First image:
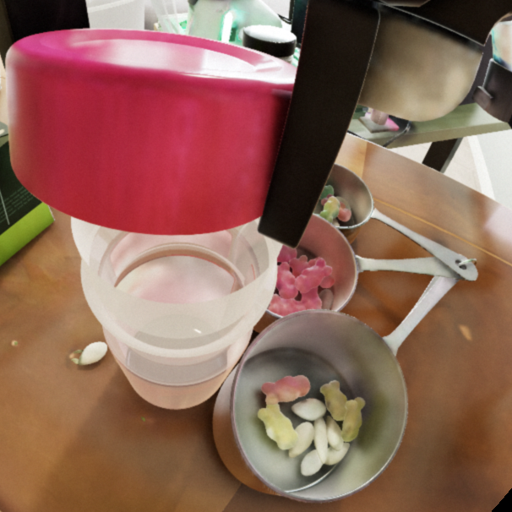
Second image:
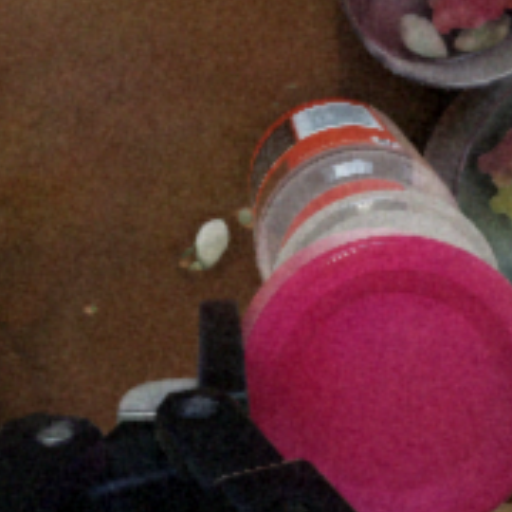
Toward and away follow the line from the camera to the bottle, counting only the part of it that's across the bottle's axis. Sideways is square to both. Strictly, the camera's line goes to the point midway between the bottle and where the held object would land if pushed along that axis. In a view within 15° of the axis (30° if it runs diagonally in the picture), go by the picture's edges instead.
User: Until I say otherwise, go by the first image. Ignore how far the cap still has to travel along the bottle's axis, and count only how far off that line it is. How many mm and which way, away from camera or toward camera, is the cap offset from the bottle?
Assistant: 5 mm away from the camera.

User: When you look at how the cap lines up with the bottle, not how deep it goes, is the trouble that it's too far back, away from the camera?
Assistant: Yes

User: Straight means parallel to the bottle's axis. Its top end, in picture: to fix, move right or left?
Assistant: left

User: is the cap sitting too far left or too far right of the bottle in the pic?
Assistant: too far left

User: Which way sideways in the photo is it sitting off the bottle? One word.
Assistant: left

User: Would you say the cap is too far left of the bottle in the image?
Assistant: Yes

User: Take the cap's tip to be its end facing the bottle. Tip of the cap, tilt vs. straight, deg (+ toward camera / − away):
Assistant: 13°
